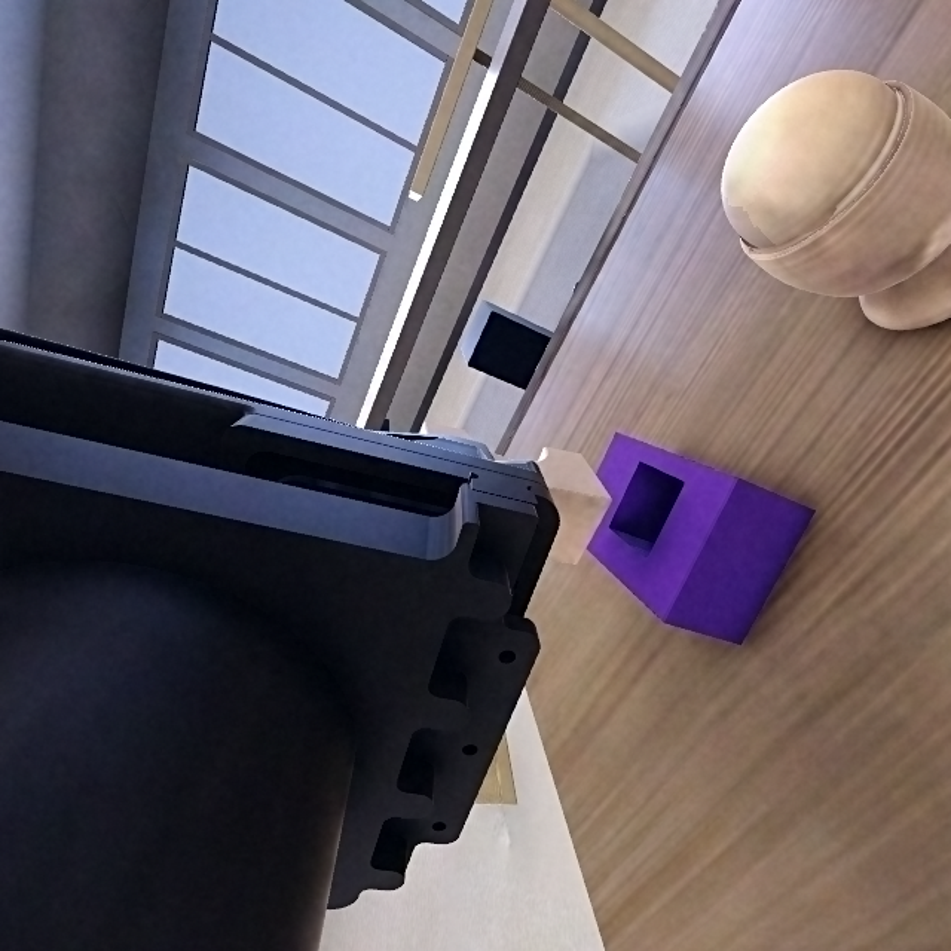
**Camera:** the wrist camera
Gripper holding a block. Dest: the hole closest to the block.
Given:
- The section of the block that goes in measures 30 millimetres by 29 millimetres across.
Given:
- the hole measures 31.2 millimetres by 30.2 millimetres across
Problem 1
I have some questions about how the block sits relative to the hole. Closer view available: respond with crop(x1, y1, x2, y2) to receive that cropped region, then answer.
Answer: crop(480, 390, 750, 660)
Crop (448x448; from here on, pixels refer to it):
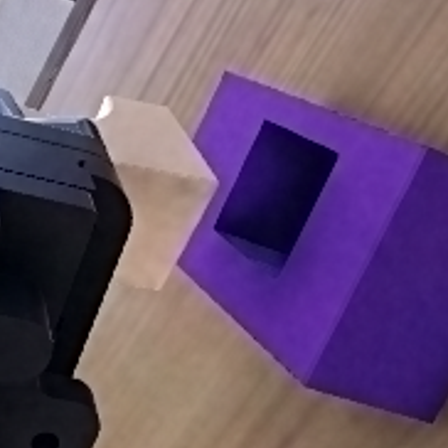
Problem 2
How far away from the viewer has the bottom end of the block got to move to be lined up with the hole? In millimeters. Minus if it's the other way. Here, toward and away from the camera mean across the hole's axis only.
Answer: 3.7
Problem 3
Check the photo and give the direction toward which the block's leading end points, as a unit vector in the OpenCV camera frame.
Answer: [0.93, 0.17, 0.33]
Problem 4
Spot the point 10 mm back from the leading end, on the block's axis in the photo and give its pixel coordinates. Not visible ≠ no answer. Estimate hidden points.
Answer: (128, 190)
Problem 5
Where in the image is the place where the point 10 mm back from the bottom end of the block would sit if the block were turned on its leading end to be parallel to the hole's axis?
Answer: (129, 183)
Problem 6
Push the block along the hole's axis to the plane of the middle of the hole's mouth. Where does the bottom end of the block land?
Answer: (266, 232)
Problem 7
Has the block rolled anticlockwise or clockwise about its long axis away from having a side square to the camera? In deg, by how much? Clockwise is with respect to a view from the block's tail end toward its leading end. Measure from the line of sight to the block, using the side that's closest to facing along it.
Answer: clockwise, 32.0 deg
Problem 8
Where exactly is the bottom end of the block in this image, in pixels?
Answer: (167, 197)
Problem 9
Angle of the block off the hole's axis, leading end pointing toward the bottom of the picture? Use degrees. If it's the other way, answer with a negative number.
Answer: -8.1
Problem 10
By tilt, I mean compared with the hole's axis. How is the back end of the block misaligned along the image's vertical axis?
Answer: Tilted down
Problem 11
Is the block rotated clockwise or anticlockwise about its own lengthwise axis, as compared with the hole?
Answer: clockwise
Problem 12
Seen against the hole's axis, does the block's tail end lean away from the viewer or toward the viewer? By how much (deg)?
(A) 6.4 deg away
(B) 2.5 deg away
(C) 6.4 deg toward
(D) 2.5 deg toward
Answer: D
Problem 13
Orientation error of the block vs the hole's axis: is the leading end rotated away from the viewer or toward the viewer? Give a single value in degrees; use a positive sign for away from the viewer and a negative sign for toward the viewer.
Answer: 2.5
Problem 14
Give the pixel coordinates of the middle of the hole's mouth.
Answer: (270, 195)
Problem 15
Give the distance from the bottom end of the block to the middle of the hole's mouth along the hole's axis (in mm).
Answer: 27.3 mm
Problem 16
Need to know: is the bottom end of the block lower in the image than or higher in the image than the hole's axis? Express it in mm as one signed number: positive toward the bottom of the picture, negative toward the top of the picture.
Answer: 8.4
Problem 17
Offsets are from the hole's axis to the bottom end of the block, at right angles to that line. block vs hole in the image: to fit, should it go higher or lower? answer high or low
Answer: high
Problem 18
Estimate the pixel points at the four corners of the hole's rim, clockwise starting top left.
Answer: (264, 118), (340, 152), (276, 281), (211, 230)
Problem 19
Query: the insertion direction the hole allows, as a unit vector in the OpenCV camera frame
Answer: [0.90, 0.32, 0.30]
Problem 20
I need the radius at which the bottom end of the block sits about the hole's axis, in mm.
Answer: 9.2 mm
